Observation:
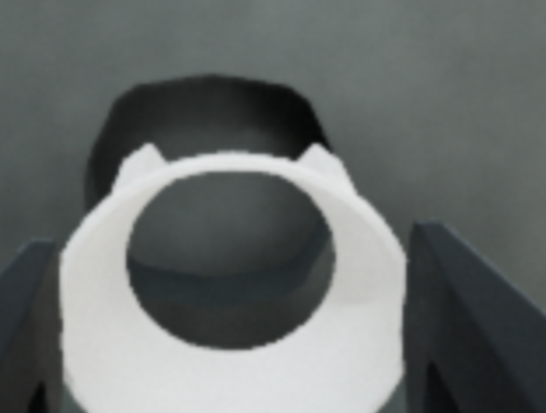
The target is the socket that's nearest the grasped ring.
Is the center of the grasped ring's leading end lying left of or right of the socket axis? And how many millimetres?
right, 2.5 mm
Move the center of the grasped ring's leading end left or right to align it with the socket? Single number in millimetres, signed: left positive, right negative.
2.5
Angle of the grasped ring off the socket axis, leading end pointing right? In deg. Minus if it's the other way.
0
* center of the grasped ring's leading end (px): (230, 261)
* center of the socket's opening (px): (211, 196)
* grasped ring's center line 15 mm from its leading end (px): (232, 317)
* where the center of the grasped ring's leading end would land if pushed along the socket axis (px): (229, 195)
